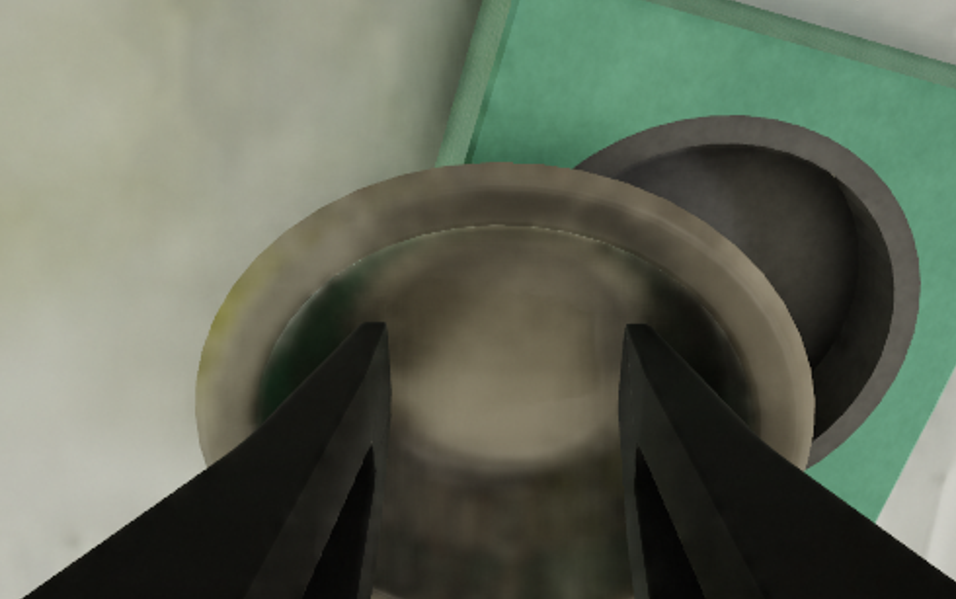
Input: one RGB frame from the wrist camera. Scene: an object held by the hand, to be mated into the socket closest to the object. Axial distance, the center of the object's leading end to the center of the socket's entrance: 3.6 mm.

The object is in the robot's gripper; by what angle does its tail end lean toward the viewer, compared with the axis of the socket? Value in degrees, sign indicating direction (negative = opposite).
-1

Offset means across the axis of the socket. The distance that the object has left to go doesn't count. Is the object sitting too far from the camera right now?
No

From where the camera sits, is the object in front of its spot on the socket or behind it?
in front

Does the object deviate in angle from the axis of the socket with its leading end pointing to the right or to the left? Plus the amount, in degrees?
Right, 8°

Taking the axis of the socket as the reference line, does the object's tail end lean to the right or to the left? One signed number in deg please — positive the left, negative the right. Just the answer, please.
8

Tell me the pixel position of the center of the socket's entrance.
(704, 329)

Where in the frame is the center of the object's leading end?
(509, 347)

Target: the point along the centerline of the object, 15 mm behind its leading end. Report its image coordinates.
(505, 427)

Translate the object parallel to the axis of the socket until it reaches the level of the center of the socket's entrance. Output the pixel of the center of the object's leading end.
(506, 332)

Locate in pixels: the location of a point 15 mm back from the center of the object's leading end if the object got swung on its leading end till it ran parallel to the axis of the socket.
(521, 420)
